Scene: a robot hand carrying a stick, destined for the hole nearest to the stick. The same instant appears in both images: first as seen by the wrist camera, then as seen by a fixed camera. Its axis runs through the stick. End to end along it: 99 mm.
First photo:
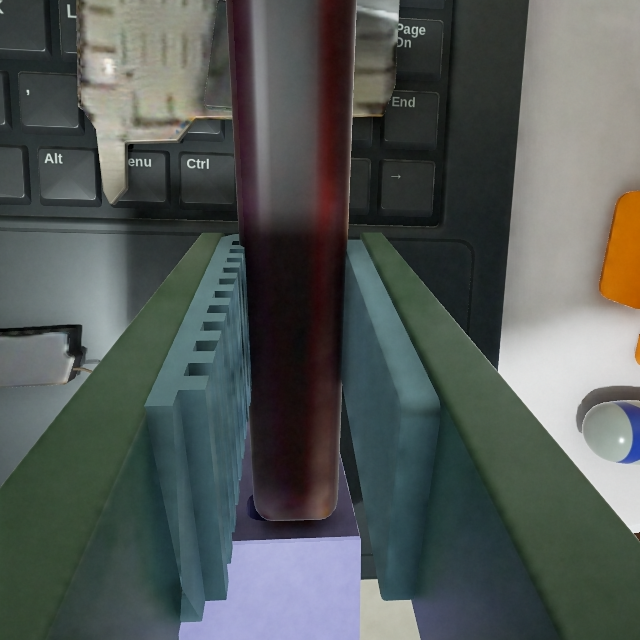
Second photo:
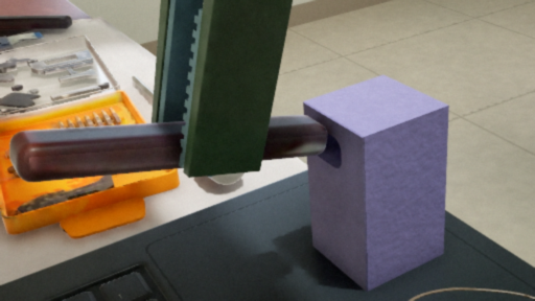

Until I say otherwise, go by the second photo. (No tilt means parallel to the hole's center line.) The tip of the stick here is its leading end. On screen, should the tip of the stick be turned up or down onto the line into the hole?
up
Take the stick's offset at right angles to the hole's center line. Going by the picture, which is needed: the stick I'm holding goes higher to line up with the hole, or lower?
lower
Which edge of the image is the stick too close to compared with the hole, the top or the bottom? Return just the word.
top
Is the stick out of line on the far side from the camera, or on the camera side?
On the camera side, 1.3 mm.
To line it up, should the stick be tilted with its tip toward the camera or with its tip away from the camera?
Tilt it 8° with its tip toward the camera.
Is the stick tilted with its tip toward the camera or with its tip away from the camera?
It's tilted 8° with its tip away from the camera.
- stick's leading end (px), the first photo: (296, 507)
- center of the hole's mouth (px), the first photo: (288, 503)
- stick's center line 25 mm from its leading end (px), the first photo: (295, 401)
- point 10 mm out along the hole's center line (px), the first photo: (287, 458)
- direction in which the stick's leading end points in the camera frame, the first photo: [-0.01, 0.91, 0.41]
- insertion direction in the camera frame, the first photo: [0.00, 0.99, 0.17]
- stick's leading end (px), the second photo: (317, 134)
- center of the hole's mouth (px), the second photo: (326, 147)
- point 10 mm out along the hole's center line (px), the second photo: (301, 156)
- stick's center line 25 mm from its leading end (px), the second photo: (253, 138)
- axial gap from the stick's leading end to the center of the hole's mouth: 2.0 mm
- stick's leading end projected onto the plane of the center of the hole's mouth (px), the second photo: (323, 132)
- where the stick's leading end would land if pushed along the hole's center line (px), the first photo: (296, 517)
